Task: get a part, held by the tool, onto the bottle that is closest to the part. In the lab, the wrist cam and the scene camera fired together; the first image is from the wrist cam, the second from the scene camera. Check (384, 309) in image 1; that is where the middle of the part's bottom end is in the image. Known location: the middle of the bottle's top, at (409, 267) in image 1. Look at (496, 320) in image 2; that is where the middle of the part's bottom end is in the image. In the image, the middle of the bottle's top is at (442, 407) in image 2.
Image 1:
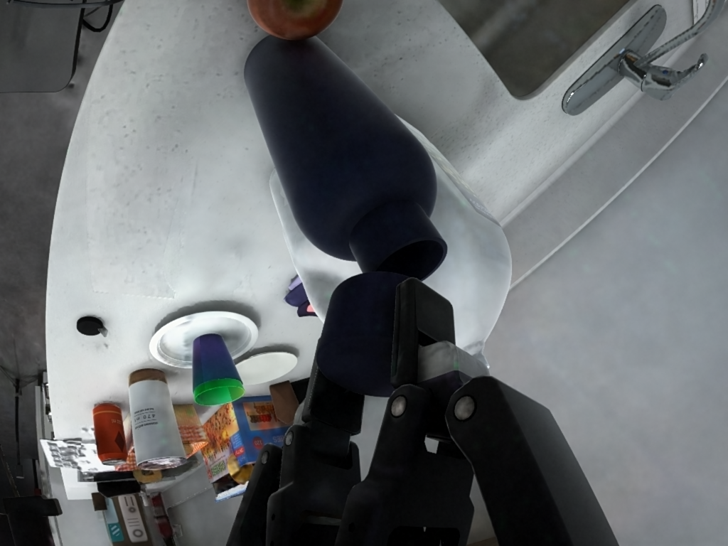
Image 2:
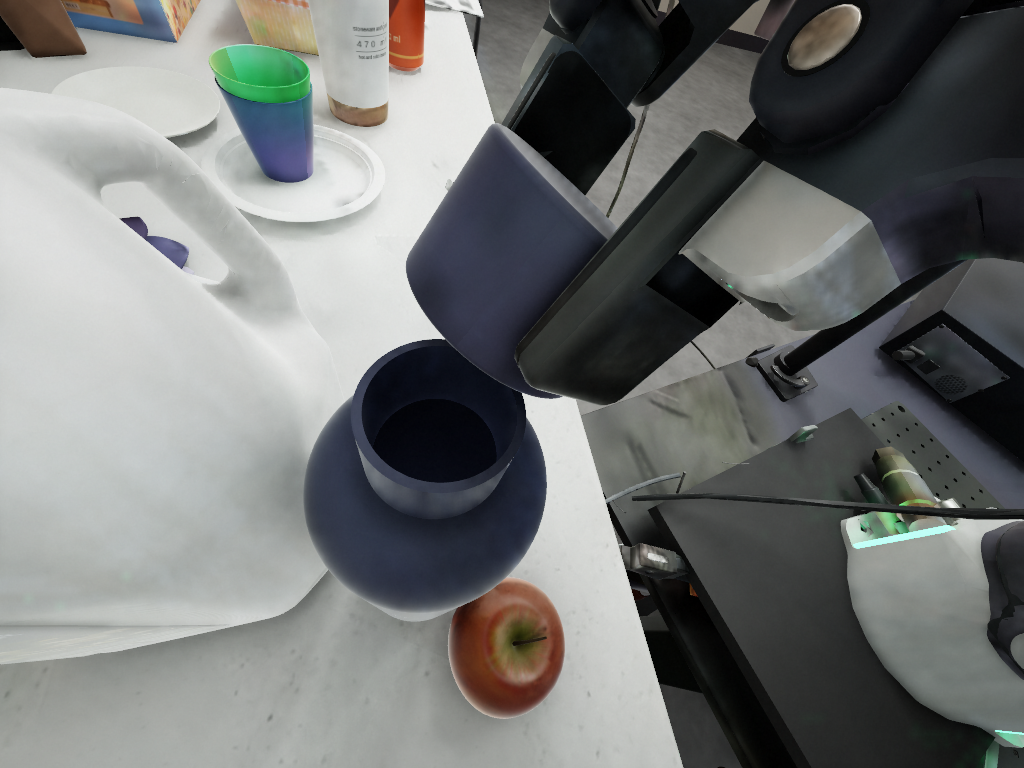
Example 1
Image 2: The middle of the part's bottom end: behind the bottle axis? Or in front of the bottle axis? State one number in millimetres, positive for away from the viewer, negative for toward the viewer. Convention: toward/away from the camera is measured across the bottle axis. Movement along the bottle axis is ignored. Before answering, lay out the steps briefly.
Image 2: leading end at (496, 320), bottle at (442, 407)
Image 1: leading end at (384, 309), bottle at (409, 267)
Let g be the gap along the axis, d the offset away from image 2's camera, and s the offset to the right in image 2
s ≈ 7.0 mm
In image 2 it looks 19.3 mm out along the axis: 0.47 g + 0.88 d - 0.08 s = 19.3
In image 1 it looks 9.3 mm out along the axis: 0.88 g + 0.06 d - 0.47 s = 9.3
Solving: g = 13.3 mm, d = 15.5 mm
Answer: 15.5
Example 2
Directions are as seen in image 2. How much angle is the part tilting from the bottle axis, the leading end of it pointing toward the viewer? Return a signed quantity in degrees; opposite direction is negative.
22
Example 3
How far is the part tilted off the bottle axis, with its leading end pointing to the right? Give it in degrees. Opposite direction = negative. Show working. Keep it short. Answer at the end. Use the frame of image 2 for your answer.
Leading end at (496, 320)
20 mm back along its center line: (561, 243)
If it were straight, that would be at (518, 241)
The difference has a component of 47.2 px to the right
At about 5.71 px/mm, that's 47.2 / 5.71 = 8.3 mm
Its rear end leans asin(8.3 / 20) = 25° that way, so its leading end points to the left
Answer: -25
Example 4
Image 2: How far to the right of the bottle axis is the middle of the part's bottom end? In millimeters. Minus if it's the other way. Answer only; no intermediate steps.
7.0
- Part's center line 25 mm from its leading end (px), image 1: (377, 365)
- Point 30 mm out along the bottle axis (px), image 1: (443, 328)
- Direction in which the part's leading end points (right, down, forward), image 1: [0.13, -0.70, 0.70]
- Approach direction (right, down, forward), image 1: [-0.38, -0.77, 0.51]
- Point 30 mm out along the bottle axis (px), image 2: (456, 313)
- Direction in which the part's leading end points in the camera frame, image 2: [-0.62, 0.63, 0.47]
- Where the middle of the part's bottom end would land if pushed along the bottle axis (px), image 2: (486, 357)
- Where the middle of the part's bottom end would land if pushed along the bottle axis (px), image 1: (371, 282)
